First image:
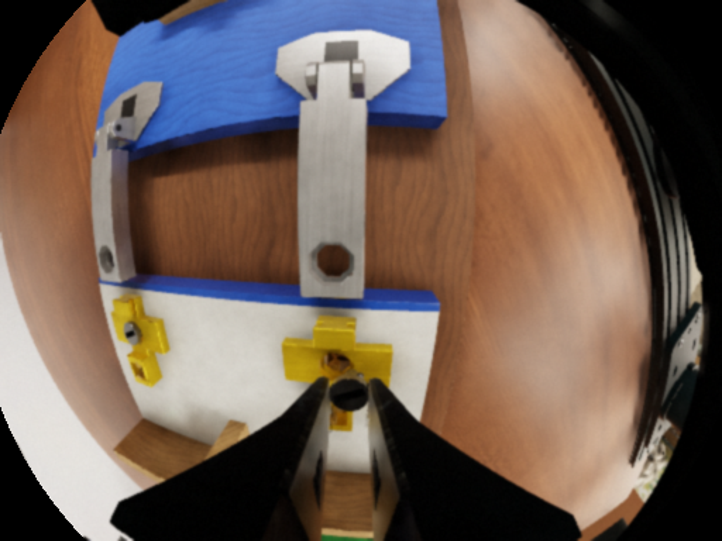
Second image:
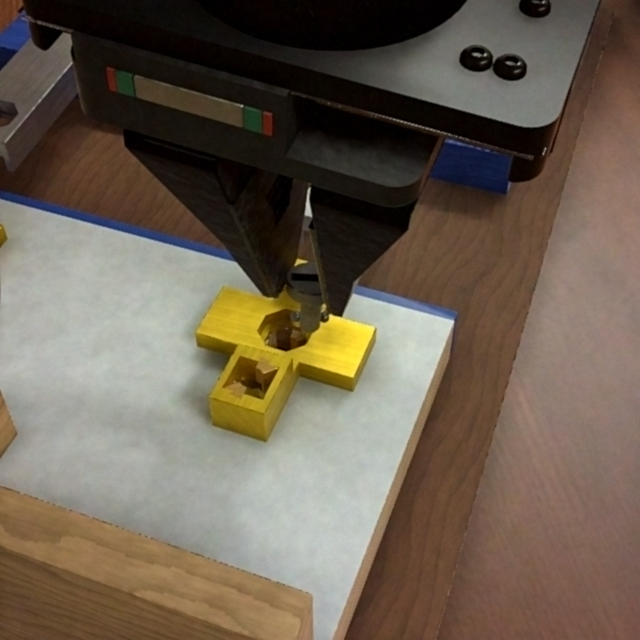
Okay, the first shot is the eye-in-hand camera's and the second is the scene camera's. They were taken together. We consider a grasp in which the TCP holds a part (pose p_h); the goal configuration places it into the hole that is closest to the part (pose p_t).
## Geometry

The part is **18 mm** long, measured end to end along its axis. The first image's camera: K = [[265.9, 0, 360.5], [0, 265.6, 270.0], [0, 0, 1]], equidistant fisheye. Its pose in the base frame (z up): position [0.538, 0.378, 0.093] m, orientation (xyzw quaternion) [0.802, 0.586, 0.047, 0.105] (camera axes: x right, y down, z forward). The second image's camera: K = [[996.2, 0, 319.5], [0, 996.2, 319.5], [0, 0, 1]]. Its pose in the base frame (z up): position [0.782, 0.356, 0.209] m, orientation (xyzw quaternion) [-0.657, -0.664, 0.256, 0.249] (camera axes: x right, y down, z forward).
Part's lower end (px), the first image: [351, 373]
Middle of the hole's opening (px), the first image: [335, 367]
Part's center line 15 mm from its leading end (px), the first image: [349, 391]
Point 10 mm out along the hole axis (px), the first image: [332, 381]
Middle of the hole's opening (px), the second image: [285, 329]
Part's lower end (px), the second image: [309, 329]
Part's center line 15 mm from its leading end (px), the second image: [312, 287]
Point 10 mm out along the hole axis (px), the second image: [284, 306]
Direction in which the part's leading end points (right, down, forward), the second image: [-0.06, 0.76, 0.65]
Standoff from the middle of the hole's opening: 3.5 mm
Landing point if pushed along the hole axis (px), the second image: [309, 337]
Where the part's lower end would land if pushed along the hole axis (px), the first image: [352, 369]
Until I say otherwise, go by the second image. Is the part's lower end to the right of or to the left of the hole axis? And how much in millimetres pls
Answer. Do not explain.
Right, 6.7 mm
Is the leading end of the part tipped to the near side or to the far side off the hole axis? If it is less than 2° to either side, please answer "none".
Near side
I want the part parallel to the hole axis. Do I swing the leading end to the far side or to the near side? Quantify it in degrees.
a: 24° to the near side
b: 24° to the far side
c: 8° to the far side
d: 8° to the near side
c
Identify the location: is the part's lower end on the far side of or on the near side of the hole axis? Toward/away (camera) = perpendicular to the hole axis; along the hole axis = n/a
Near side
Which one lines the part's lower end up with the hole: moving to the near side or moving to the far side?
Far side
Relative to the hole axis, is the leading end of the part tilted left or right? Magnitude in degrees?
Left, 4°
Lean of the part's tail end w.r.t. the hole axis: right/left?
Right
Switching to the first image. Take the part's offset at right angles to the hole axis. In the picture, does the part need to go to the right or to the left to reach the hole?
It needs to go to the left.
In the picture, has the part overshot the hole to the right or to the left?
It has overshot to the right.
